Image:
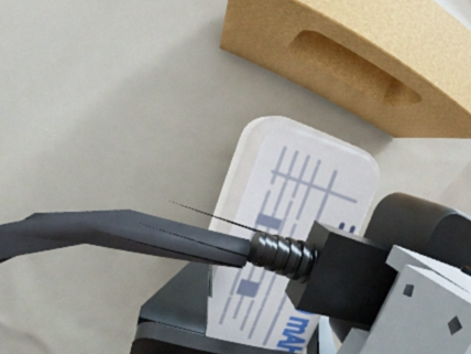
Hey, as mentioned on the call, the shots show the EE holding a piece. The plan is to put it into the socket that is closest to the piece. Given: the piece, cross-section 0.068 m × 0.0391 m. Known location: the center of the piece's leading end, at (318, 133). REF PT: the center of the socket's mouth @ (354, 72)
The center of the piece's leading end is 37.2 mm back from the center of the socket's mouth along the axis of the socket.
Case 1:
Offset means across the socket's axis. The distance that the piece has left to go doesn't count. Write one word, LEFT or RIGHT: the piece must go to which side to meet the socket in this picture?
RIGHT
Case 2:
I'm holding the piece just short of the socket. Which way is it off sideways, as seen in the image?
Left.
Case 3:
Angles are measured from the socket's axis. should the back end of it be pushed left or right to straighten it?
left
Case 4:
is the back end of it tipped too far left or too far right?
right
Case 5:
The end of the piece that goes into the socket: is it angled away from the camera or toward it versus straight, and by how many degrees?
Toward the camera, 5°
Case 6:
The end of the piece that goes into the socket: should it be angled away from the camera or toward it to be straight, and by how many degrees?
Away from the camera, 5°
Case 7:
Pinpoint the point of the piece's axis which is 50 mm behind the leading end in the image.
(283, 227)
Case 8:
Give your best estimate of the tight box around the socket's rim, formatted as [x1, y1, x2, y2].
[283, 25, 429, 107]
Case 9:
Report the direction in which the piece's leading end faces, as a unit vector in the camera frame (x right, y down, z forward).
[0.34, -0.92, -0.17]
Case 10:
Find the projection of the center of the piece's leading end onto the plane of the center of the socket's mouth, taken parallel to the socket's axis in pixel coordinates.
(346, 68)
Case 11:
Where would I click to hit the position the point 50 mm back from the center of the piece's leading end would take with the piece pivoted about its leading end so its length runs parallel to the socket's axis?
(277, 226)
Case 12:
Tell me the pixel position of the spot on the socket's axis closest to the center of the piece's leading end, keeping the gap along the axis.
(326, 136)
